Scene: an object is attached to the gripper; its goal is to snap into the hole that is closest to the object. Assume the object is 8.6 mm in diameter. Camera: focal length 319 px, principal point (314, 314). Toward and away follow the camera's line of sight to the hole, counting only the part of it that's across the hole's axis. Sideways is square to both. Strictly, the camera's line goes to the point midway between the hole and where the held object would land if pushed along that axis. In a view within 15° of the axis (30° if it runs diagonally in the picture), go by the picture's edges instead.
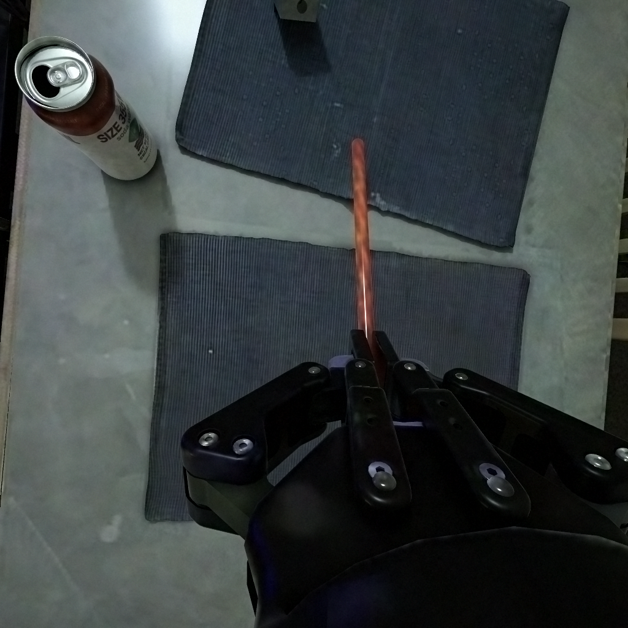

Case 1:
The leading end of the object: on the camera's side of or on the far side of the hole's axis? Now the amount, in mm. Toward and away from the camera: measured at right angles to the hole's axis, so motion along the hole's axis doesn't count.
4.7 mm to the camera's side
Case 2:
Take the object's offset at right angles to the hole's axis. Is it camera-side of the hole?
Yes.
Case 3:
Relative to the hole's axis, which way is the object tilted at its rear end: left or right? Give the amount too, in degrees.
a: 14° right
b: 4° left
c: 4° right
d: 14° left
d
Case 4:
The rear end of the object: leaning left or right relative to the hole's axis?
left
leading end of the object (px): (357, 143)
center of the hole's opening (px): (302, 6)
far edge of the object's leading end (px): (359, 148)
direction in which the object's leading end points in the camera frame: [0.03, -0.91, 0.42]
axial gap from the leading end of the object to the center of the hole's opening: 228.3 mm
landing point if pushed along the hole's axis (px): (295, 5)
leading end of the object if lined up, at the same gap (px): (366, 143)
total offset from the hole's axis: 7.3 mm
